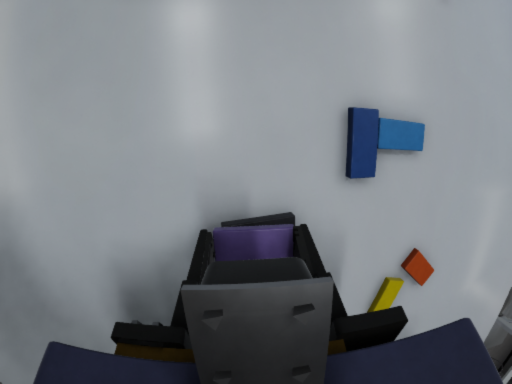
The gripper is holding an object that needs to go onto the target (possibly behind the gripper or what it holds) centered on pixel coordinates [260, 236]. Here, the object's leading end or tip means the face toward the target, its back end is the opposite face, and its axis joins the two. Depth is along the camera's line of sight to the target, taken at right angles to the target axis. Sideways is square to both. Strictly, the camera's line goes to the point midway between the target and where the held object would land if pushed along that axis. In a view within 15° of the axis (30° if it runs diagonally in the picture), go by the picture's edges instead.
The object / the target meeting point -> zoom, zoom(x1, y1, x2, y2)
zoom(150, 150, 340, 340)
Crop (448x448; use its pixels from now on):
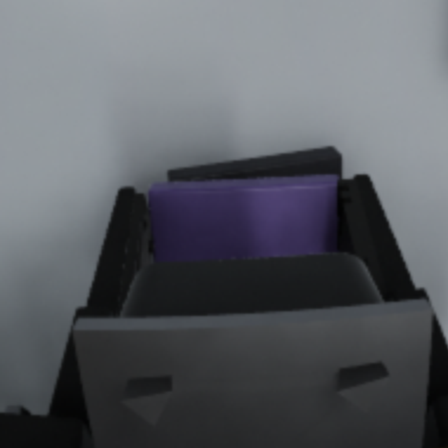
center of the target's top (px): (260, 203)
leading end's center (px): (246, 217)
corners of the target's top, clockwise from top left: (167, 179), (343, 152), (344, 224), (177, 252)
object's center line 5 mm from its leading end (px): (246, 225)
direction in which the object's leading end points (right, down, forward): [-0.03, -0.19, 0.98]
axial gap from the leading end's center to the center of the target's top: 7.0 mm
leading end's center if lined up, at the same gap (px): (267, 216)
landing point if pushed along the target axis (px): (240, 204)
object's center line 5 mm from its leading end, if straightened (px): (250, 227)
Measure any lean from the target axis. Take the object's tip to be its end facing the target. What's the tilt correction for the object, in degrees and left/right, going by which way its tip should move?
7° left
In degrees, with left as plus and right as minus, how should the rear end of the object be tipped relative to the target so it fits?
-7°
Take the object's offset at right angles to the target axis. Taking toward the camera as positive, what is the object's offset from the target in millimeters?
2.1 mm
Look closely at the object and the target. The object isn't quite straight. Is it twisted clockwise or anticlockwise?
clockwise
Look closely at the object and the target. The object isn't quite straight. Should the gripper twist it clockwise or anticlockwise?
anticlockwise
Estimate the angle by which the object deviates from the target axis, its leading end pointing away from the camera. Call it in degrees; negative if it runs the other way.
9
